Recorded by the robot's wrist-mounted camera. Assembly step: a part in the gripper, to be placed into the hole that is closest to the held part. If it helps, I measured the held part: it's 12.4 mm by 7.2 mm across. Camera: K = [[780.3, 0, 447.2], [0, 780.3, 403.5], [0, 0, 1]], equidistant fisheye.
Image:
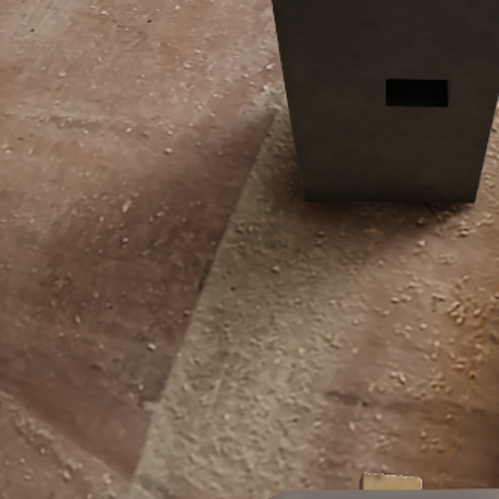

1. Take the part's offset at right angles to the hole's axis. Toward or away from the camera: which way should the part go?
Away from the camera
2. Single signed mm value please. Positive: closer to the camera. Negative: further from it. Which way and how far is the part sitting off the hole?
11.3
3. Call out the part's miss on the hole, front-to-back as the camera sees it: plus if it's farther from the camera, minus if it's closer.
-11.3 mm
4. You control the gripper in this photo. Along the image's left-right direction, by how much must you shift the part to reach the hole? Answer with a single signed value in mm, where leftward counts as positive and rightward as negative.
-6.8 mm
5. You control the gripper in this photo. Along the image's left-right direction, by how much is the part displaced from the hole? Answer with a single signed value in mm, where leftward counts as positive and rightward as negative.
+6.8 mm
